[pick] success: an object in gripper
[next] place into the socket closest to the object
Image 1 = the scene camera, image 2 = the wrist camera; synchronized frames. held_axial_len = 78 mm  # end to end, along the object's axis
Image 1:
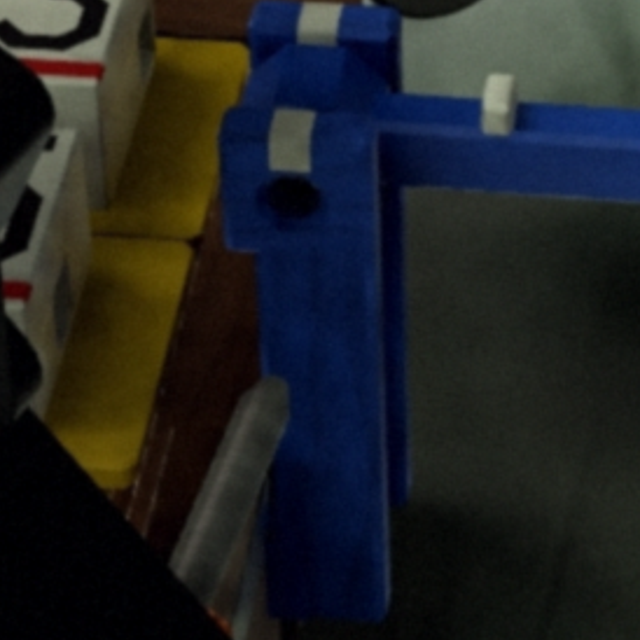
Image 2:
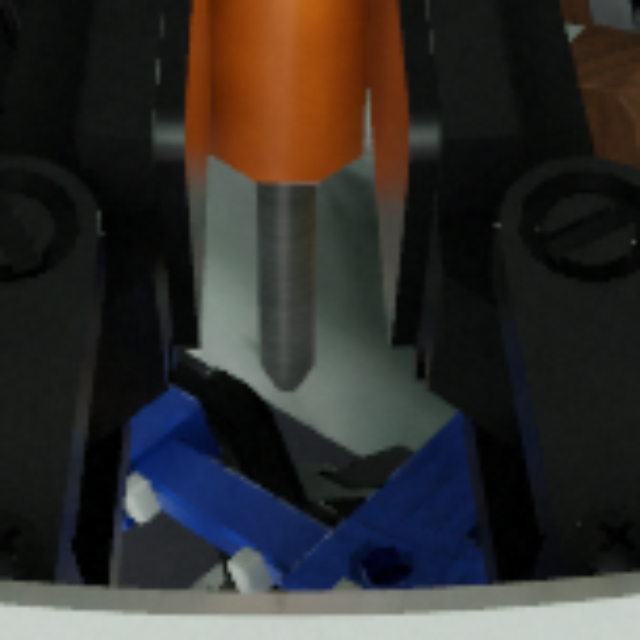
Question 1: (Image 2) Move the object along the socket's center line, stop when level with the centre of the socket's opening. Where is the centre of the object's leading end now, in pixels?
(355, 555)

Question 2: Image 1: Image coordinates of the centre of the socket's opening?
(292, 203)

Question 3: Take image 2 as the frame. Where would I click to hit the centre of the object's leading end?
(287, 384)

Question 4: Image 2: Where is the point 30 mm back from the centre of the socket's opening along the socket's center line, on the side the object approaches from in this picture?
(328, 415)

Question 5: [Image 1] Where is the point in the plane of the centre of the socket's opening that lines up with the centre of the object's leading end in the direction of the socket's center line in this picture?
(321, 196)

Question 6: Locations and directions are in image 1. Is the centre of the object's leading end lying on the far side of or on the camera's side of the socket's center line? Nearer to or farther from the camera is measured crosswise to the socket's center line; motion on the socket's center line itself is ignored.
camera's side

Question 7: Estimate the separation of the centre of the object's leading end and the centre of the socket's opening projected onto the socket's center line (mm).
35

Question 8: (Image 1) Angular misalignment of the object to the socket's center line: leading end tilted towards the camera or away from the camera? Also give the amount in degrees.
11° towards

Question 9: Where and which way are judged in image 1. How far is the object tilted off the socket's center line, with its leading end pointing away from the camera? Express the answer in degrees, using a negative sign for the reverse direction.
-11

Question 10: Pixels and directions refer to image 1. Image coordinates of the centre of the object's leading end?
(275, 382)

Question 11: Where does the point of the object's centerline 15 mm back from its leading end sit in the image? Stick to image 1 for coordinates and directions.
(233, 481)

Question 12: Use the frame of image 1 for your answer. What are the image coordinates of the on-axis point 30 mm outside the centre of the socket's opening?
(251, 362)

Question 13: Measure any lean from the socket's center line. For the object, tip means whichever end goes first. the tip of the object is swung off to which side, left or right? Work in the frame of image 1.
right

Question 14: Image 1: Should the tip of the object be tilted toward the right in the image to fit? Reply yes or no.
no

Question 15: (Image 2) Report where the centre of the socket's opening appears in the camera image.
(384, 561)
